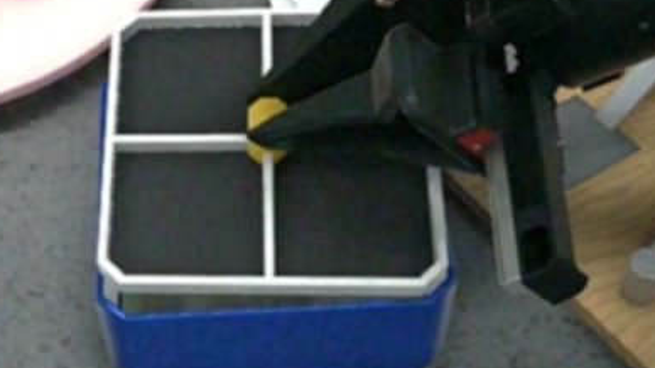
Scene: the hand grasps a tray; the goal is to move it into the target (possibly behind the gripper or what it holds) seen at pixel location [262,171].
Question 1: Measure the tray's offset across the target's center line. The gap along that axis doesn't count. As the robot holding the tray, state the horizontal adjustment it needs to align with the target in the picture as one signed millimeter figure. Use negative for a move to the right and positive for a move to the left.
+1.8 mm
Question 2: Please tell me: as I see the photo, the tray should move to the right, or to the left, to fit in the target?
To the left
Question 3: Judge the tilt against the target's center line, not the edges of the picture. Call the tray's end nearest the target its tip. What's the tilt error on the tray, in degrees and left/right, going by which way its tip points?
2° left
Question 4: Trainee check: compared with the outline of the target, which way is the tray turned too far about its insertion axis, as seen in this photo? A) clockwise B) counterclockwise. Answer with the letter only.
A
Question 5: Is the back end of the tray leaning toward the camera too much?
Yes
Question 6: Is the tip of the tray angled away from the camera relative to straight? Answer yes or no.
yes
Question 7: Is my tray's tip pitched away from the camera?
Yes.
